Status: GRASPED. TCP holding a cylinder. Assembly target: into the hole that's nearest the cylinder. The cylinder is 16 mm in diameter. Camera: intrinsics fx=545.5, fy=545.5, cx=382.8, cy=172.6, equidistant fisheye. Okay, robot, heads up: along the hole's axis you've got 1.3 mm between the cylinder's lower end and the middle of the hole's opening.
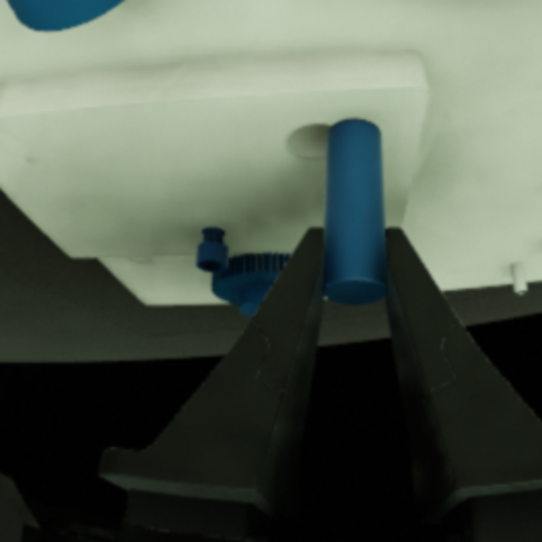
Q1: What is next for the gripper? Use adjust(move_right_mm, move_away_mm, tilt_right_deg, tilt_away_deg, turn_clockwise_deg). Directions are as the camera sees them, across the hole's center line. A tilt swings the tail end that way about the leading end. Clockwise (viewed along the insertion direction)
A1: adjust(-11.0, 3.9, 4, 5, 0)
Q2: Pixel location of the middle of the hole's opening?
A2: [317, 141]
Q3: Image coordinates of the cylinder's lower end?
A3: [354, 135]
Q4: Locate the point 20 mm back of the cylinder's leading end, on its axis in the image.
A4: [354, 192]
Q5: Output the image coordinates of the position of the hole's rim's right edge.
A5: [346, 139]
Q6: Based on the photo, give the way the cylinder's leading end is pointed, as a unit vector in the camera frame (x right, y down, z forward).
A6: [-0.03, -0.81, 0.59]
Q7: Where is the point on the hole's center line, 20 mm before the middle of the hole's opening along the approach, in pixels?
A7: [319, 200]
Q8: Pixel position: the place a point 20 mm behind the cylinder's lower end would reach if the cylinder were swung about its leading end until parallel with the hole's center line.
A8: [359, 195]
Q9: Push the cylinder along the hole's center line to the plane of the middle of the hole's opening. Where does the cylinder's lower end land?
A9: [353, 131]
